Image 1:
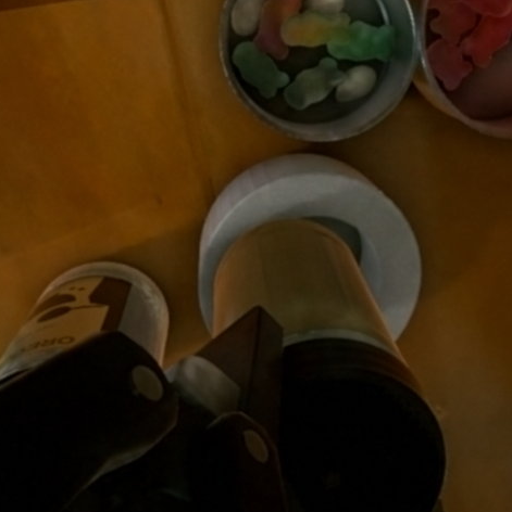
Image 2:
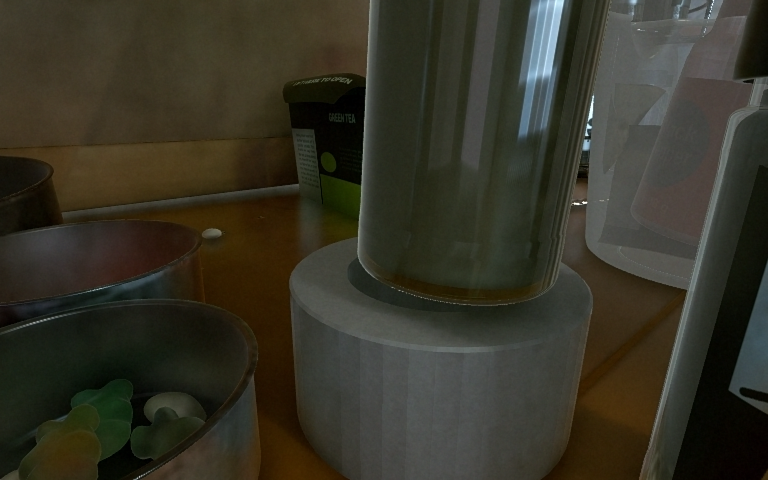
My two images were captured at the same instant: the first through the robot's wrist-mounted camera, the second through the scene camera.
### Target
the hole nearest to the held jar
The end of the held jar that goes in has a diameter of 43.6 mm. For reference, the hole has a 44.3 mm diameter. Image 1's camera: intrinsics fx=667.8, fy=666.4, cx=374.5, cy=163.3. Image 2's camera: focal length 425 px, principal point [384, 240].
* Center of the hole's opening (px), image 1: [314, 282]
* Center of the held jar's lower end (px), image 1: [287, 283]
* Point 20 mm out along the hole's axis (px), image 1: [324, 307]
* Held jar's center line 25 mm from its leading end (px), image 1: [295, 320]
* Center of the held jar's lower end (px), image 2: [453, 266]
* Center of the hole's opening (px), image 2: [435, 270]
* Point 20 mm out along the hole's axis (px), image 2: [439, 191]
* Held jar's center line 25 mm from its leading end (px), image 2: [466, 154]
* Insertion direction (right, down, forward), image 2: [-0.01, 0.95, 0.30]
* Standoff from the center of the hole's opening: 4.8 mm
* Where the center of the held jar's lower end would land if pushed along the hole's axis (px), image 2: [452, 285]
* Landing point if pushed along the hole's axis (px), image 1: [285, 278]
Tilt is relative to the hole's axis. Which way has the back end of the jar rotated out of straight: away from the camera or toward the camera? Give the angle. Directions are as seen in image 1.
Away from the camera, 2°
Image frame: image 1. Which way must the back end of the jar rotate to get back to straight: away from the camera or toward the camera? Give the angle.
Toward the camera, 2°
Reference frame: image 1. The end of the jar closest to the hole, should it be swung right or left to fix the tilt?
It should be swung left.
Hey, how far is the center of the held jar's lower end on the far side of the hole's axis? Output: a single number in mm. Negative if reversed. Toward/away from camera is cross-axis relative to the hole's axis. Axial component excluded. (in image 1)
-5.0
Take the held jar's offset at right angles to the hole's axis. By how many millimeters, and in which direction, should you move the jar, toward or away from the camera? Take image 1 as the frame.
5.0 mm away from the camera
